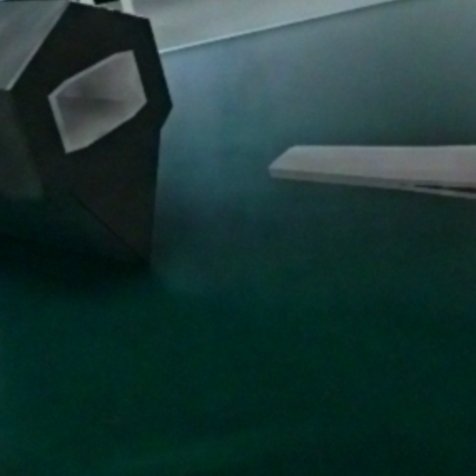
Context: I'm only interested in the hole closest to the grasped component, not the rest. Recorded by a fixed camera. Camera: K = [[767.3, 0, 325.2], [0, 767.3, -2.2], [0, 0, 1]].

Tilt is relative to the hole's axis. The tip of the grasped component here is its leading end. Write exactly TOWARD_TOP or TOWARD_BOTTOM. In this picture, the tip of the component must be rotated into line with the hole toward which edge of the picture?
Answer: TOWARD_TOP
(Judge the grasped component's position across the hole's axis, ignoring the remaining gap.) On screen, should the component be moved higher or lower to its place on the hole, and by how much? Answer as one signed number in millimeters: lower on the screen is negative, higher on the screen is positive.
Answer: +6 mm
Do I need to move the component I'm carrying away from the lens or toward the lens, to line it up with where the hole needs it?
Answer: I need to move it away from the lens.
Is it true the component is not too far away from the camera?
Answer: Yes
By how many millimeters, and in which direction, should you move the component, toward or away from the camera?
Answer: 1 mm away from the camera
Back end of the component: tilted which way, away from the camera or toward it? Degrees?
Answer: Toward the camera, 5.3°
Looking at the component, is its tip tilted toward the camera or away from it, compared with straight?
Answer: away
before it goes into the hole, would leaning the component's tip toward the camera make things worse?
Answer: no
